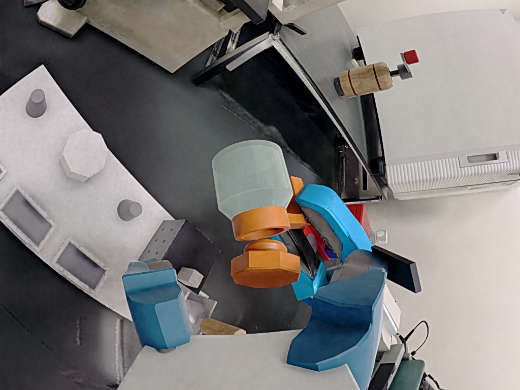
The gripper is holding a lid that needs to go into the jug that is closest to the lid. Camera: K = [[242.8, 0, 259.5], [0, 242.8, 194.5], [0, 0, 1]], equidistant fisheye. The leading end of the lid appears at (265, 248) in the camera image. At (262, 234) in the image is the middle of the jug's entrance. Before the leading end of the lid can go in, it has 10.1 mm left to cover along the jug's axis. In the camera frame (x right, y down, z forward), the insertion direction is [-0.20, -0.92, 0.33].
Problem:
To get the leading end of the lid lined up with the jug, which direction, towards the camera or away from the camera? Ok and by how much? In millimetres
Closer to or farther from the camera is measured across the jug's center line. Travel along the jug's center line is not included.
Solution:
Can't tell exactly from this view: probably between 2 mm towards and 15 mm away. I'd look again from closer, or from another side.

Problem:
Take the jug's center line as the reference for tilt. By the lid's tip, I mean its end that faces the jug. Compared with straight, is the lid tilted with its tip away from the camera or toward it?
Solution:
It's tilted with its tip away from the camera.

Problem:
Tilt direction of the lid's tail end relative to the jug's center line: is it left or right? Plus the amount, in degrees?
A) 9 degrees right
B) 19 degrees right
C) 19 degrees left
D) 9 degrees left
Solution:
D

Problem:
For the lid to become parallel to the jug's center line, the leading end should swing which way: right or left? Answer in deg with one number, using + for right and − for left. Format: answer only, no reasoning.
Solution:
-9

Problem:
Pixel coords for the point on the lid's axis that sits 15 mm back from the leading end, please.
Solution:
(265, 268)

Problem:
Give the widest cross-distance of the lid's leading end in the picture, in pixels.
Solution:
41

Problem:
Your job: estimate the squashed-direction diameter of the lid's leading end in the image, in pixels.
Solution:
17

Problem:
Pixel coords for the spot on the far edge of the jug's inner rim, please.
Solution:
(263, 237)

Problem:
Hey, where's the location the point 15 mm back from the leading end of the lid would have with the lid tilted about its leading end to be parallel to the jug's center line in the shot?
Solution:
(269, 268)

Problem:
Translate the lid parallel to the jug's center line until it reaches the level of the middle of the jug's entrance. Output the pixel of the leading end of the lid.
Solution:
(262, 234)
